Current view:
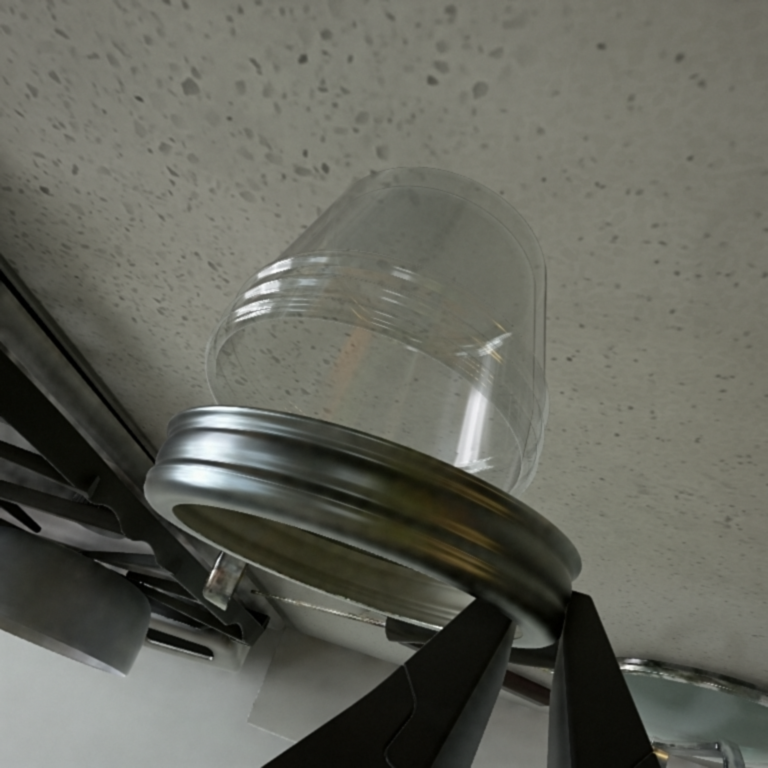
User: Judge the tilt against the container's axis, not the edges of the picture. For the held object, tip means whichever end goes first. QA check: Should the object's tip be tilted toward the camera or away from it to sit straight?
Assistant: The tip should be tilted 9° away from the camera.
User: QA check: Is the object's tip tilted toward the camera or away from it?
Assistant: The tip is tilted 9° toward the camera.
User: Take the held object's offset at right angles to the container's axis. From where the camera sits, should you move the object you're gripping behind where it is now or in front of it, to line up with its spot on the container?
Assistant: Behind
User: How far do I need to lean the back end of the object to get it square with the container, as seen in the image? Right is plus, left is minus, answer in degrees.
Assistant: -2°
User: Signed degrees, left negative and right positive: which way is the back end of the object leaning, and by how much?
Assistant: +2°
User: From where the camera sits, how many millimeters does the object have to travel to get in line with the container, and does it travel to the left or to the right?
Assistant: 7.7 mm, to the left
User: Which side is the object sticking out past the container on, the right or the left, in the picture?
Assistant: right
